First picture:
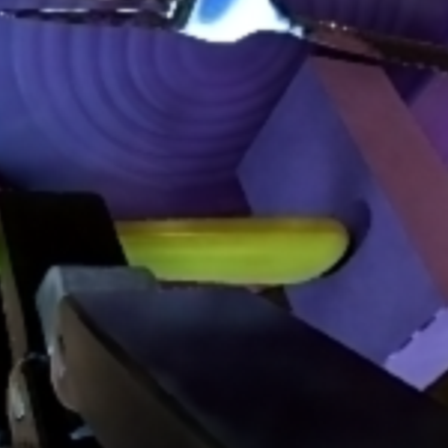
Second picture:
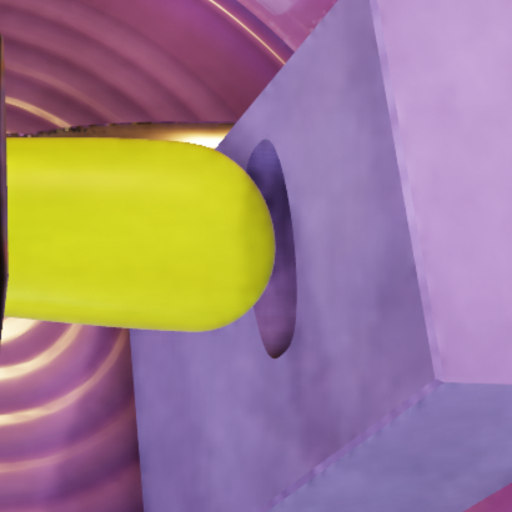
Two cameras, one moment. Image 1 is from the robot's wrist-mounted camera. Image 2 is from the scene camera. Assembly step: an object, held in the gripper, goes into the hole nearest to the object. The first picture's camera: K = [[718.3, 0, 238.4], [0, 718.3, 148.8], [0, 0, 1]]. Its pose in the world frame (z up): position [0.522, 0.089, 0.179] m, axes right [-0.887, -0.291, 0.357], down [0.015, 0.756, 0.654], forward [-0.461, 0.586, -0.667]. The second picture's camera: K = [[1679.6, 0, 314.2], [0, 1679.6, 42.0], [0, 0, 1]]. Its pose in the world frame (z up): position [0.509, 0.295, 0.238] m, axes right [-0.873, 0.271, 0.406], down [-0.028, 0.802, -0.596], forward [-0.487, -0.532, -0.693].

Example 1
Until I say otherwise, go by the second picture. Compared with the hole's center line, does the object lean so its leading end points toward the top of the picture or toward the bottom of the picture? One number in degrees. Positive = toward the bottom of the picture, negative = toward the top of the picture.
-1
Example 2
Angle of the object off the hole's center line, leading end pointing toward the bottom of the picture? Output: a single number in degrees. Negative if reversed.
-1
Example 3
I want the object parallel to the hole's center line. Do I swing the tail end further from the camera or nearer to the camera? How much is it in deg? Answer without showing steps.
Nearer, 1°
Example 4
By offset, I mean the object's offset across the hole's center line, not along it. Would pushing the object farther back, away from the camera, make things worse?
No
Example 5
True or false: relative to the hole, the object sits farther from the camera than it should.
False
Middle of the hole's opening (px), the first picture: (339, 237)
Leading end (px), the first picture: (339, 251)
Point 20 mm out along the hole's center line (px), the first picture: (274, 237)
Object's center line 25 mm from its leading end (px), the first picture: (255, 250)
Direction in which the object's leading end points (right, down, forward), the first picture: [0.86, 0.08, 0.50]
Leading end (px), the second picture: (272, 238)
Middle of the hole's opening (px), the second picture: (269, 246)
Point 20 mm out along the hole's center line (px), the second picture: (111, 235)
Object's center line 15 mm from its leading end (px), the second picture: (152, 231)
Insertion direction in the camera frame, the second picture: [0.90, 0.11, 0.43]
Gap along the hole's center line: 1 mm
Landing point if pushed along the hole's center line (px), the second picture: (282, 239)
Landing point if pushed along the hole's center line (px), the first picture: (343, 251)
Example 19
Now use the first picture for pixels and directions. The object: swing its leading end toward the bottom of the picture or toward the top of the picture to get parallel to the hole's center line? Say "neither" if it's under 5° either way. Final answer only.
neither
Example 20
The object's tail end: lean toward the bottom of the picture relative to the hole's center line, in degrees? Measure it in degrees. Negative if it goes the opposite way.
-1
